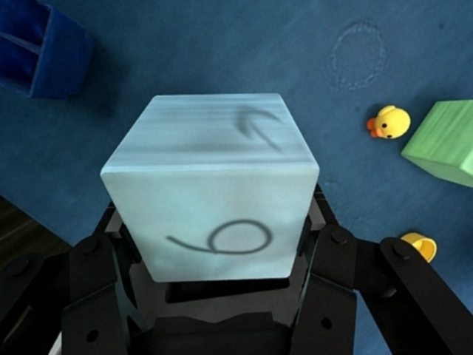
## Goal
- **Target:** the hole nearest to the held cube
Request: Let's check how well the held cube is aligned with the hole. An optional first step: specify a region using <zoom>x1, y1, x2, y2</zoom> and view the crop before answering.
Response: <zoom>70, 85, 340, 355</zoom>
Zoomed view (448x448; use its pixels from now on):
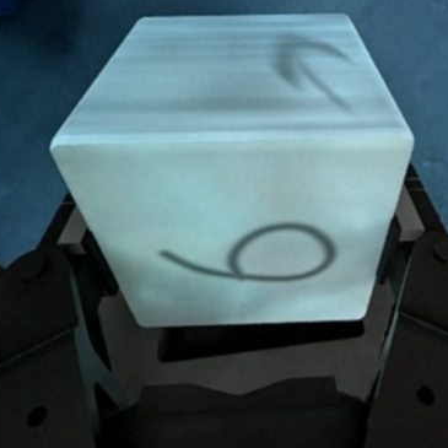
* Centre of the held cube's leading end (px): [253, 233]
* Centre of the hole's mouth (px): [255, 250]
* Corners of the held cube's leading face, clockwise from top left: [177, 173], [328, 170], [363, 321], [138, 330]
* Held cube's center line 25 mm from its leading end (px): [251, 186]
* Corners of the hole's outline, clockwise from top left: [169, 184], [323, 171], [366, 335], [156, 364]
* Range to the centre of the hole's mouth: 15.4 cm
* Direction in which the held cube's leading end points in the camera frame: [-0.01, 0.78, 0.63]
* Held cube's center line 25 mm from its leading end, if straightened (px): [252, 197]
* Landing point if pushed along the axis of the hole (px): [253, 249]
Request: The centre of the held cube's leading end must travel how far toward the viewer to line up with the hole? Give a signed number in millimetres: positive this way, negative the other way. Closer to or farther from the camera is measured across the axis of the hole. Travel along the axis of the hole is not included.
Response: 0
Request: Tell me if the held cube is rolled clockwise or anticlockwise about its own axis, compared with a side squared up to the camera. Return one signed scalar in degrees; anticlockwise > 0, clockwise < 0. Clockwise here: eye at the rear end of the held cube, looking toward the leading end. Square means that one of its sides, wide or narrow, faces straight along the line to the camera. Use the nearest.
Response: -2
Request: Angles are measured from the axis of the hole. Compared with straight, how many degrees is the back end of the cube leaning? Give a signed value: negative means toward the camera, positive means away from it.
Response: +11°
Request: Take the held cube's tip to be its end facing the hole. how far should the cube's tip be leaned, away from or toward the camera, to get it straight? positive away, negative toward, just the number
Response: +11°
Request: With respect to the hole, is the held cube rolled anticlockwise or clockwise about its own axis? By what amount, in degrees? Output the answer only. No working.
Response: Clockwise, 5°
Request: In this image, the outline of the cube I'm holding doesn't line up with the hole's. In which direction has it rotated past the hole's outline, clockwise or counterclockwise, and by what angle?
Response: Clockwise, 5°.
